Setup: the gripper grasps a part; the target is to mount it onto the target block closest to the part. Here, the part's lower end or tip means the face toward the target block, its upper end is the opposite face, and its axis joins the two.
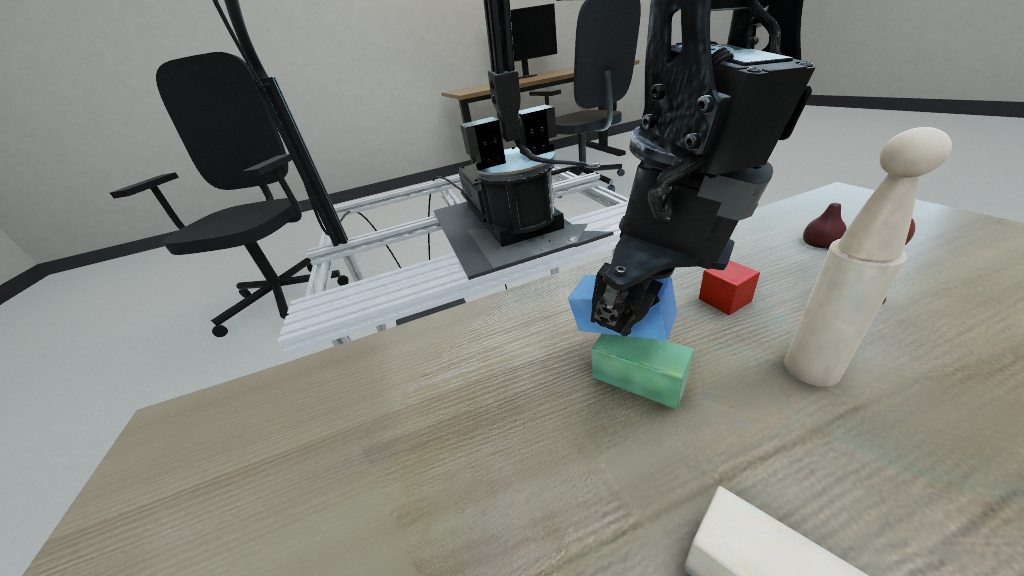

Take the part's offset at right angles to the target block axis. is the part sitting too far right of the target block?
no
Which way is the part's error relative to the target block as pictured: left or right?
Left
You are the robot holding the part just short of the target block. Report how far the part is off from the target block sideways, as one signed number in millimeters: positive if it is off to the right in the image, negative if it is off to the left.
-10.1 mm
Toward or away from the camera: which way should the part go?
Toward the camera
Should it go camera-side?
Yes.
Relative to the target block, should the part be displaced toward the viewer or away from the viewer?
Toward the viewer
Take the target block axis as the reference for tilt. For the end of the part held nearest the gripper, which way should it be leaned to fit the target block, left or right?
right
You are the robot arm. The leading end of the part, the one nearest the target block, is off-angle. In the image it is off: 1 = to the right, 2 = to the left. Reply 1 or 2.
1
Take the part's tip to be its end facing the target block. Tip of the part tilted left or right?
Right
